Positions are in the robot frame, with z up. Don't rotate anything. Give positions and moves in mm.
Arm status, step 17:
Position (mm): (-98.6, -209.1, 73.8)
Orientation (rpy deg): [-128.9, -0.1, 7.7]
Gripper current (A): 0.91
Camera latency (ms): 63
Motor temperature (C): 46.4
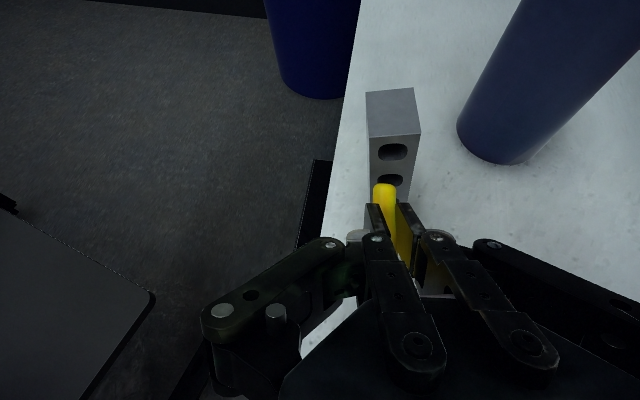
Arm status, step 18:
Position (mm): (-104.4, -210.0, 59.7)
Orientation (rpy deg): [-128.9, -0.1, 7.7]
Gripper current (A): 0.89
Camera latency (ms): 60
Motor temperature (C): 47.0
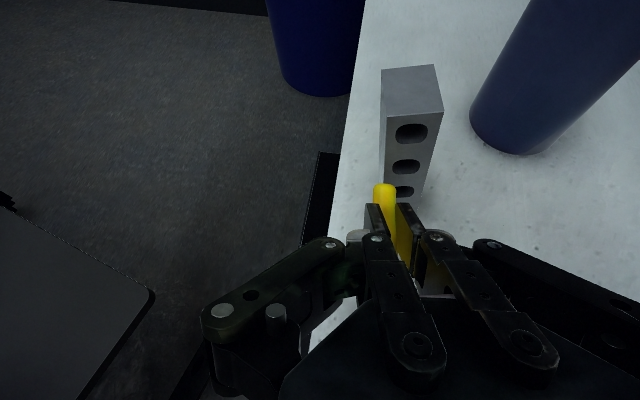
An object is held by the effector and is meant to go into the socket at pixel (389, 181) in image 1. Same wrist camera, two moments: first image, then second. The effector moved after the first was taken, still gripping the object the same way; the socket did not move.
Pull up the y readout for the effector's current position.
-210.0 mm
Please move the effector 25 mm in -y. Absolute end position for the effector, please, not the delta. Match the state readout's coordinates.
(-104.4, -235.0, 59.7)
